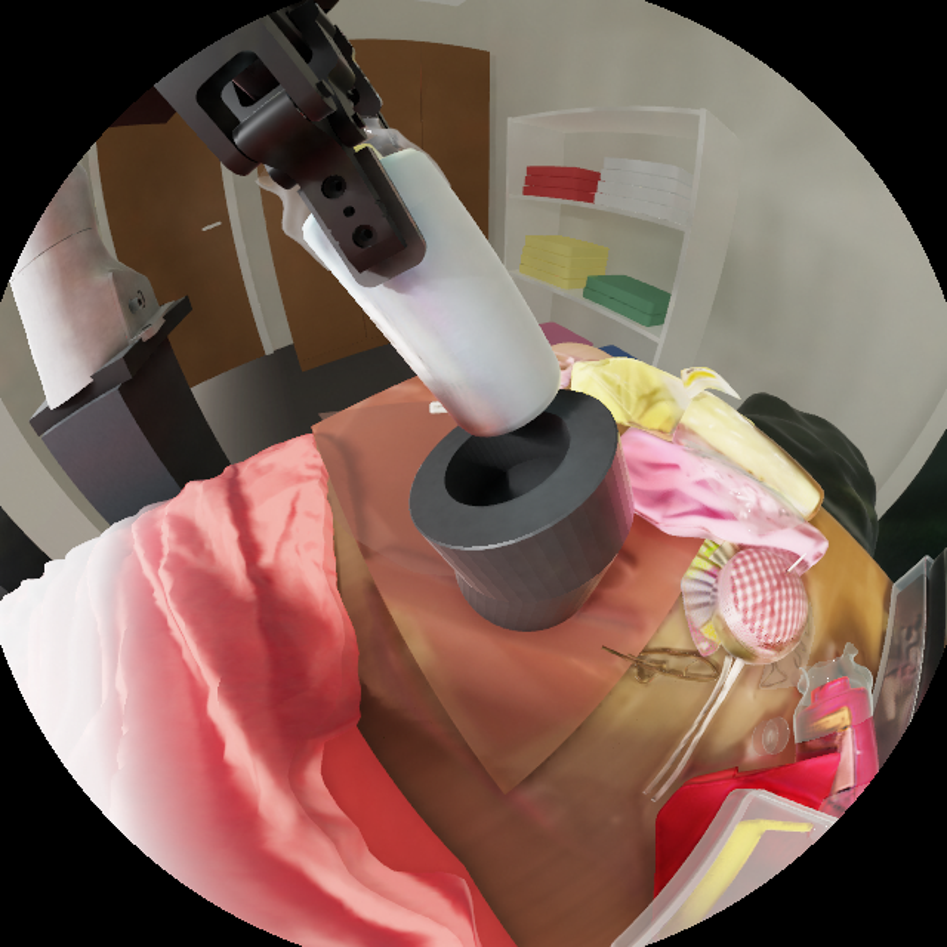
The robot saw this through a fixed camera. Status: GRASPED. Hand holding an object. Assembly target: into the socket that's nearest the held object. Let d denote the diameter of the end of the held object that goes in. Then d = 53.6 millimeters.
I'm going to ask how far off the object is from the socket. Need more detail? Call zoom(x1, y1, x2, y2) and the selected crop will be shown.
zoom(330, 220, 690, 580)
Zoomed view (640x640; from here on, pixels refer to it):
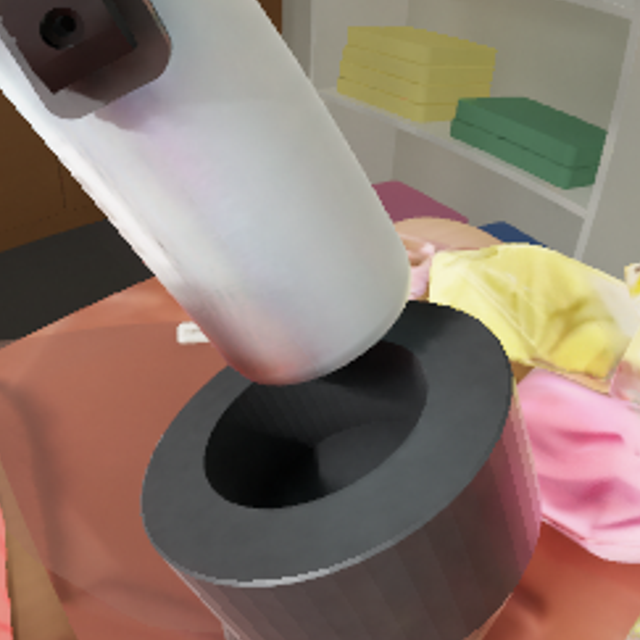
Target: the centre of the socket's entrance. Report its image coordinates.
(310, 414)
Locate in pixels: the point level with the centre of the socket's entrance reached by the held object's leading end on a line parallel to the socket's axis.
(338, 349)
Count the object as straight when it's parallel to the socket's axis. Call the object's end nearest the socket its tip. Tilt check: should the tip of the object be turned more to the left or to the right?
left
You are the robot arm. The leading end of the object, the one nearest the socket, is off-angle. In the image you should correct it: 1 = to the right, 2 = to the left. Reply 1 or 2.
2
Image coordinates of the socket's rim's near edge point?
(342, 489)
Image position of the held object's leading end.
(319, 311)
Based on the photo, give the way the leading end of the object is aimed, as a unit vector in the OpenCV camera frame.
[0.52, 0.56, 0.64]
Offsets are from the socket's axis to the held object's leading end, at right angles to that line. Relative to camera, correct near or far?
Near
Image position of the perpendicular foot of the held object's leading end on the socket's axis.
(288, 374)
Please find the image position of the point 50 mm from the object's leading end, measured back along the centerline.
(212, 153)
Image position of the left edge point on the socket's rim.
(204, 468)
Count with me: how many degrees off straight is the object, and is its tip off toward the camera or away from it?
8 degrees, away from the camera.
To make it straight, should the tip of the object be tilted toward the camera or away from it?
The tip should be tilted 8° toward the camera.
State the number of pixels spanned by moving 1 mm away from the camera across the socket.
2.4
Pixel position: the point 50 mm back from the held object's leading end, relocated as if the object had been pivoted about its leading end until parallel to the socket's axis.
(228, 137)
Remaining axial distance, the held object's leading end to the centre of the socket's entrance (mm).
12.5 mm
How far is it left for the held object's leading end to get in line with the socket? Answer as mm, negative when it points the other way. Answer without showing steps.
13.7
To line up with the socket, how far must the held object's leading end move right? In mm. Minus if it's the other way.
-13.7
